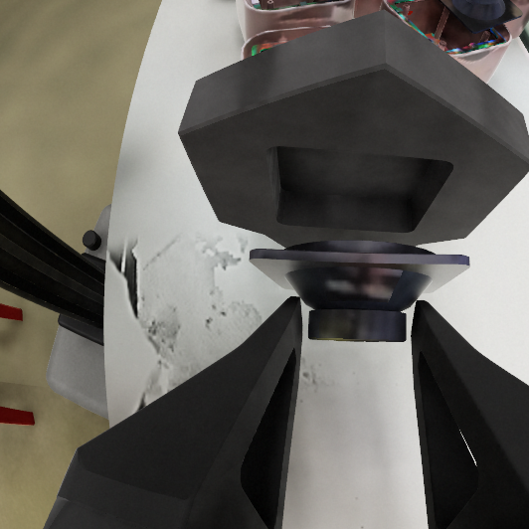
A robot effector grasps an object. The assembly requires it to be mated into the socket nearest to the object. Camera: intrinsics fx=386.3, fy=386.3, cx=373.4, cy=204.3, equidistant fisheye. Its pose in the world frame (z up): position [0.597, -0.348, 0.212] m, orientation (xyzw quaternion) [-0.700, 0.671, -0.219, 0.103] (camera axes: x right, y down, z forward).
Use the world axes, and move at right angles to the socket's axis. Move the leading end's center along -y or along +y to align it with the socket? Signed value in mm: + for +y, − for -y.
2
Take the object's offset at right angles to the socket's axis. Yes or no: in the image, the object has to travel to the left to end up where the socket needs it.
Yes
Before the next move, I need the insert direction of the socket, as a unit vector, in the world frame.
[1.00, 0.00, 0.00]
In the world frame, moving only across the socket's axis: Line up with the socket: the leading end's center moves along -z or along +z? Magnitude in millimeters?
-z, 6 mm
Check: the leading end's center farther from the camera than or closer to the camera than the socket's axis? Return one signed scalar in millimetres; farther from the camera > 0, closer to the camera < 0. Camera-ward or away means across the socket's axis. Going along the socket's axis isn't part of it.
-5
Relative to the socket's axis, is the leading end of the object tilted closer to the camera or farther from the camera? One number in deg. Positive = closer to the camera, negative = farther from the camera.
6
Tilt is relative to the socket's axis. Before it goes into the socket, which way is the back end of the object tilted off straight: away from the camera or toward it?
The back end is tilted 6° away from the camera.
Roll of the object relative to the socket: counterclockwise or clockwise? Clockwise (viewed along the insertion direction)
Counterclockwise
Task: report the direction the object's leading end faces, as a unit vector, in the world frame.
[0.99, 0.00, 0.11]
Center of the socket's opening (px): (352, 198)
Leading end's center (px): (359, 257)
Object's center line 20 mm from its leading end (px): (357, 325)
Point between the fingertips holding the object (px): (357, 315)
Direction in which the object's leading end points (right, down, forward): [0.02, -0.94, 0.35]
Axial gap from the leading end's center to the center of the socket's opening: 22 mm
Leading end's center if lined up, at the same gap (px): (351, 262)
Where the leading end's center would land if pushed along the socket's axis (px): (360, 190)
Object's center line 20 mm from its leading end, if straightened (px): (358, 324)
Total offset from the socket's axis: 6 mm
